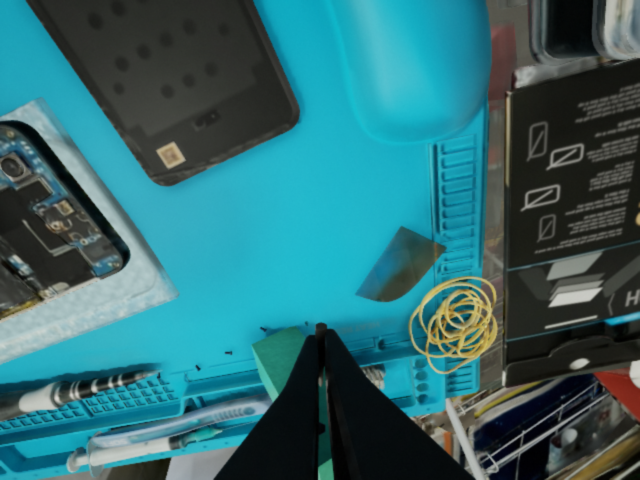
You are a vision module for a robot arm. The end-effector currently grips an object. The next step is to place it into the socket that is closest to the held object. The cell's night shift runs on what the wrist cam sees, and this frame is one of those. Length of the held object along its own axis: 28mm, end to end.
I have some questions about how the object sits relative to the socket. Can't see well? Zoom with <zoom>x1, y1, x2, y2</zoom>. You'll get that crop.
<zoom>170, 240, 410, 480</zoom>
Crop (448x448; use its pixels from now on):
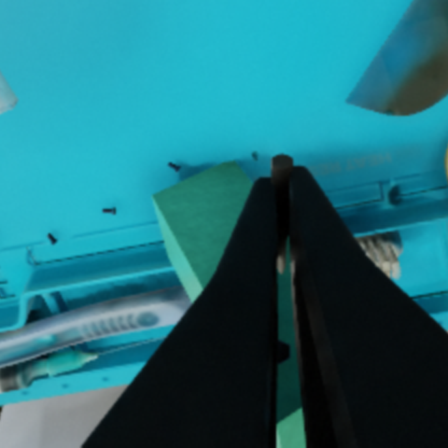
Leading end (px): (281, 272)
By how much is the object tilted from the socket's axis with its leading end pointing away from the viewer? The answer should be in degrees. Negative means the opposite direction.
1
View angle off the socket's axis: 34°
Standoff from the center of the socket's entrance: 33 mm
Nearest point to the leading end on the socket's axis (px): (260, 247)
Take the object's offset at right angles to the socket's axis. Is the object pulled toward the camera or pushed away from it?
pulled
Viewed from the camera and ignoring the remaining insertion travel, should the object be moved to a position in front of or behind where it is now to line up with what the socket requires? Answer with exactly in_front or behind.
behind
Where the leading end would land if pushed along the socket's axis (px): (298, 378)
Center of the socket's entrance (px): (279, 351)
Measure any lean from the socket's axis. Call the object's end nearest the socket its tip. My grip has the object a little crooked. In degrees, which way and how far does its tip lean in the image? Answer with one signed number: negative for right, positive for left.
7°
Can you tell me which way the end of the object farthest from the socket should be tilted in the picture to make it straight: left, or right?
Left
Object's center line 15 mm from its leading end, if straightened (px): (271, 214)
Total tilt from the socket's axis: 7°
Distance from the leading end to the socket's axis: 8 mm
